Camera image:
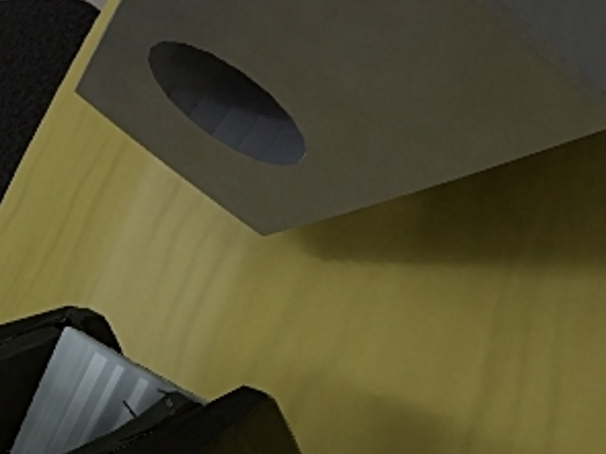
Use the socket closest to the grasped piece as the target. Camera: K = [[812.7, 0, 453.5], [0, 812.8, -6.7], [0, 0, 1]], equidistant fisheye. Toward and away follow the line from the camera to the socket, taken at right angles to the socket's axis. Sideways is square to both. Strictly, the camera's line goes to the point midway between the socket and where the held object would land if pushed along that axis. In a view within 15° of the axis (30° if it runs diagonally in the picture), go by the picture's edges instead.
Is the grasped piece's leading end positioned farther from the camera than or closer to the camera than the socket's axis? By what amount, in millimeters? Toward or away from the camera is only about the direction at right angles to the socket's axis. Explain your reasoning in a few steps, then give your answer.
Leading end at [154, 373], socket at [224, 107]
Gap along the axis ≈ 28.9 mm
Pushed straight in, it lands at [310, 124]
Its miss has a component of 34.1 px closer to the camera
Scale that way ≈ 3.68 px/mm
Offset = 34.1 / 3.68 = 9.3 mm
So: 9.3 mm closer
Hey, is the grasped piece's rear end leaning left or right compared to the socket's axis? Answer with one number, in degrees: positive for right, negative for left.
4
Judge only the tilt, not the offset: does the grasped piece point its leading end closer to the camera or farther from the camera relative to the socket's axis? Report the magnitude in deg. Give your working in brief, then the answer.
If it were straight, the grasped piece would be seen about 87° from end-on
It's seen about 90° from end-on
Its rear end leans 90 - 87 = 3° farther from the camera, so its leading end points closer to the camera
So: 3° closer
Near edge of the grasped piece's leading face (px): [160, 376]
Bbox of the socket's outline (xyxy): [148, 41, 305, 165]
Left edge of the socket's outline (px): [148, 52]
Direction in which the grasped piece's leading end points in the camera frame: [0.37, -0.75, 0.55]
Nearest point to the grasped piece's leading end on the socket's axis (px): [75, 326]
